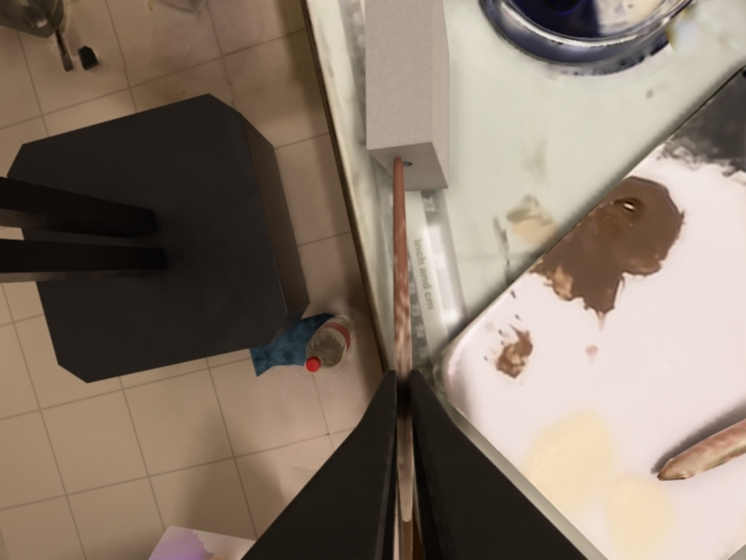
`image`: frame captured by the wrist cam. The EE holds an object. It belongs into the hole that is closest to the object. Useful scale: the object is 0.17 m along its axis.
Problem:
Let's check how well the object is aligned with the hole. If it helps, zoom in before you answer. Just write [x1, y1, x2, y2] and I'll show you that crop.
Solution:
[330, 80, 470, 220]
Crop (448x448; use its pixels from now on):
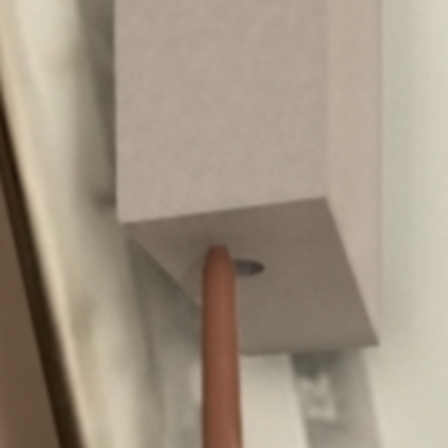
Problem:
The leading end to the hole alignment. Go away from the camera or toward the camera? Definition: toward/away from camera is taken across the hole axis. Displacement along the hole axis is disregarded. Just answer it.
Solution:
away
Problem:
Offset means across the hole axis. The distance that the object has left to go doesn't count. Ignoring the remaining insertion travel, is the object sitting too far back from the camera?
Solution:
No.
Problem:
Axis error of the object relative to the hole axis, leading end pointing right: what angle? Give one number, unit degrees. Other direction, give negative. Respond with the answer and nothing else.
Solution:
-1
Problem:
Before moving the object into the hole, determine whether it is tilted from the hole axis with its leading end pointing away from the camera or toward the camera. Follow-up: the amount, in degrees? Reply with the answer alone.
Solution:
8° toward
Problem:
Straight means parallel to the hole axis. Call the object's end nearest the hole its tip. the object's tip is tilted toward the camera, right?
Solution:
yes
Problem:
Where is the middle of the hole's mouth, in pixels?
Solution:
(235, 269)
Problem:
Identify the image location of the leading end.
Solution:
(217, 247)
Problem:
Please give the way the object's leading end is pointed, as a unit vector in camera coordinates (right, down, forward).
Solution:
[-0.04, -0.98, -0.19]
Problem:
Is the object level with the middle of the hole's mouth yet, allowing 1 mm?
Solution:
yes
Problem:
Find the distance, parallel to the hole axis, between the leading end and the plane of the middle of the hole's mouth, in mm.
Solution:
0.2 mm
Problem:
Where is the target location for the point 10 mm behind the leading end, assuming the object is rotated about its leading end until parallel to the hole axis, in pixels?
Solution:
(218, 356)
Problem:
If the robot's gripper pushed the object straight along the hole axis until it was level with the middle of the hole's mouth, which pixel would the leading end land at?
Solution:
(217, 244)
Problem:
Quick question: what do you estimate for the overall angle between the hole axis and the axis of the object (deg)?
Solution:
8
